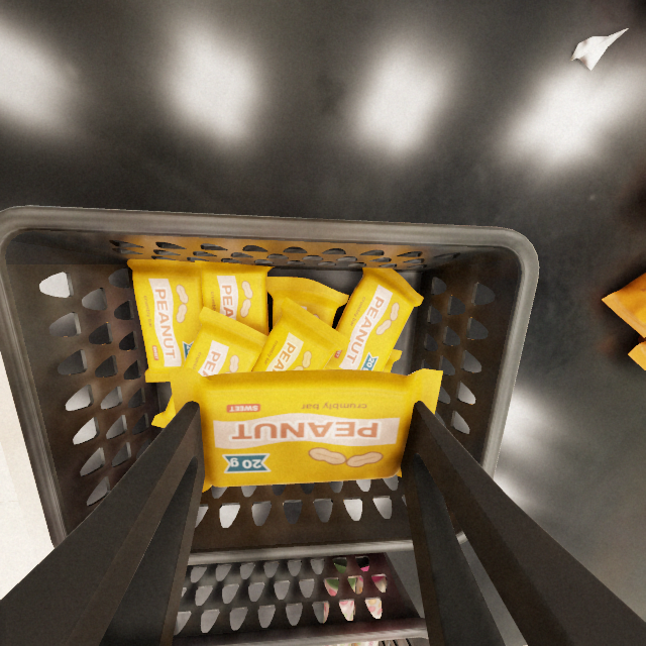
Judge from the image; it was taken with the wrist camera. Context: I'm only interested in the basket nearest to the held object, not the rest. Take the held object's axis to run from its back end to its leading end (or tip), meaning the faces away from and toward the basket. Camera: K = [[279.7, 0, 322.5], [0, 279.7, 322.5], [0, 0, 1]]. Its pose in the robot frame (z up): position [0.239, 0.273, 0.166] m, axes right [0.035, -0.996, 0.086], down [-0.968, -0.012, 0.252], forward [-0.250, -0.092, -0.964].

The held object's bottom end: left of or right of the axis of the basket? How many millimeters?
9 mm right

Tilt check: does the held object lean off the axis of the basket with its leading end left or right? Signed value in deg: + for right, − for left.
-1

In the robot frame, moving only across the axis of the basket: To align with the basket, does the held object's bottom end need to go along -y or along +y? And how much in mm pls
9 mm +y

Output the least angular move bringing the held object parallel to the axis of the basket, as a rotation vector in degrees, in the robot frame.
[-1, 4, 0]

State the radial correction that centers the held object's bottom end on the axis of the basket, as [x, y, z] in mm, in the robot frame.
[-17.6, 8.9, 0.0]

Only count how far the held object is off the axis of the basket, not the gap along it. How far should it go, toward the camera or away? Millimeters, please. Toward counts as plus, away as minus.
-18 mm

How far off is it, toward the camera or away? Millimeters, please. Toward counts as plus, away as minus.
+18 mm

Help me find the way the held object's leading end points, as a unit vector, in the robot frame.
[0.07, 0.02, -1.00]

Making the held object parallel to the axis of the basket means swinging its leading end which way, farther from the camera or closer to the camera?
Farther

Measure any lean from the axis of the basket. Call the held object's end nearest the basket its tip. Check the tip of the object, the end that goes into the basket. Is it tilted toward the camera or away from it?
Toward the camera

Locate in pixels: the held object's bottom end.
(307, 414)

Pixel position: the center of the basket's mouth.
(283, 417)

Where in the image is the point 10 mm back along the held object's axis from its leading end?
(309, 437)

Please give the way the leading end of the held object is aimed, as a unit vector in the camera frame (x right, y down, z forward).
[-0.10, -0.32, 0.94]

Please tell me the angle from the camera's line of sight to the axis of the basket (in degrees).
33

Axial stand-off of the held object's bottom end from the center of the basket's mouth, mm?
26 mm

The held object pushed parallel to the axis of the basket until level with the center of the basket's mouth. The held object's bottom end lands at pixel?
(305, 377)
